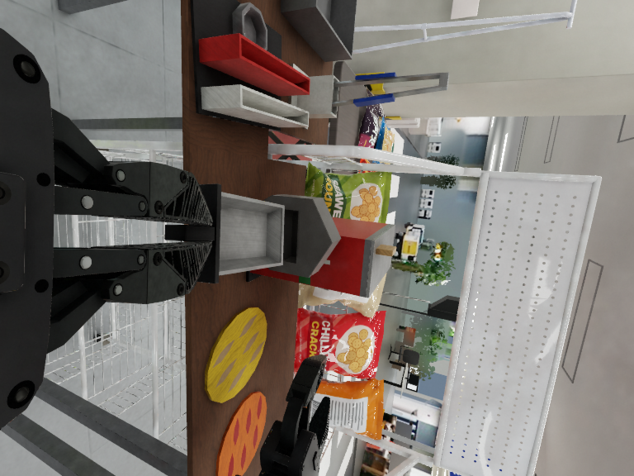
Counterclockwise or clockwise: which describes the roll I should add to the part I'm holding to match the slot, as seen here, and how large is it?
Clockwise, 6°.

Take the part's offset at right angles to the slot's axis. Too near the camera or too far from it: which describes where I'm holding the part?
Too near the camera.

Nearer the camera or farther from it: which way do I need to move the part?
Farther from it.

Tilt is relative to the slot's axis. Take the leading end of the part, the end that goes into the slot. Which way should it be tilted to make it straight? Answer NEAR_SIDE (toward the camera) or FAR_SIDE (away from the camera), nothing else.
NEAR_SIDE

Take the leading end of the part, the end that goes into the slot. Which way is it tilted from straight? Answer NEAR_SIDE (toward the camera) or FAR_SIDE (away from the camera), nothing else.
FAR_SIDE

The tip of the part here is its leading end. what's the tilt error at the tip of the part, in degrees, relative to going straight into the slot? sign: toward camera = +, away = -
-4°

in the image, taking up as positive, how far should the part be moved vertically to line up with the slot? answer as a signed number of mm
-6.1 mm

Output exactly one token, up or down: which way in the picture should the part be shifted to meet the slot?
down

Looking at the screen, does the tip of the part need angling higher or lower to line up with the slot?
Higher

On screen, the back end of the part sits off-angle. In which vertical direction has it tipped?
Up
